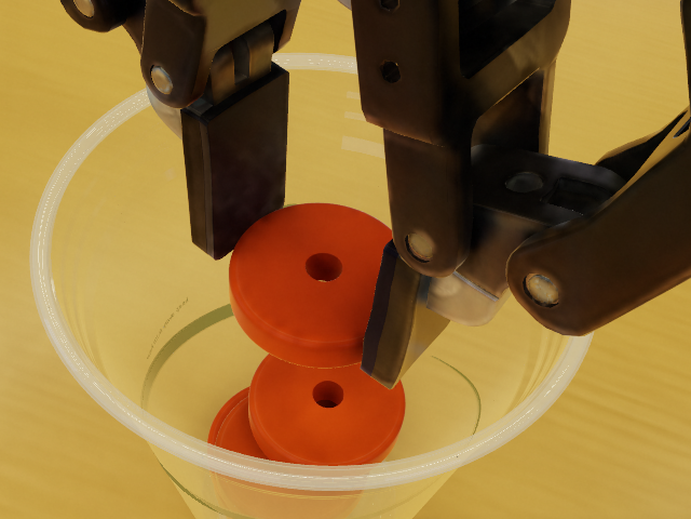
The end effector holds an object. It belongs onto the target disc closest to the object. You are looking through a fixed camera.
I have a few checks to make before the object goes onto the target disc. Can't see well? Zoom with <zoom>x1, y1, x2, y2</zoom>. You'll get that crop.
<zoom>120, 89, 550, 519</zoom>
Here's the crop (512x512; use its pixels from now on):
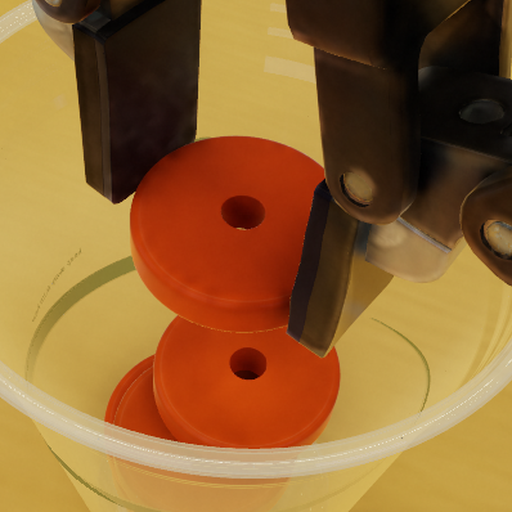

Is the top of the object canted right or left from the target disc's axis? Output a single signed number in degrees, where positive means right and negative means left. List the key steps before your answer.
Bottom at (239, 245)
10 mm back along its center line: (243, 208)
If it were straight, that would be at (243, 208)
The difference has a component of 0.5 px right
At about 5.96 px/mm, that's 0.5 / 5.96 = 0.1 mm
Its top leans asin(0.1 / 10) = 1° that way, so its bottom points left
Final answer: 1
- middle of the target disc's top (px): (248, 363)
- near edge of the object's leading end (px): (228, 336)
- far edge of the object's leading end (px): (249, 166)
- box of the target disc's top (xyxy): [155, 287, 339, 448]
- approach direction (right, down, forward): [-0.08, 0.64, 0.76]

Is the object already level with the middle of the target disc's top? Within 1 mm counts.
no
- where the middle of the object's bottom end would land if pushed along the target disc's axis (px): (229, 350)
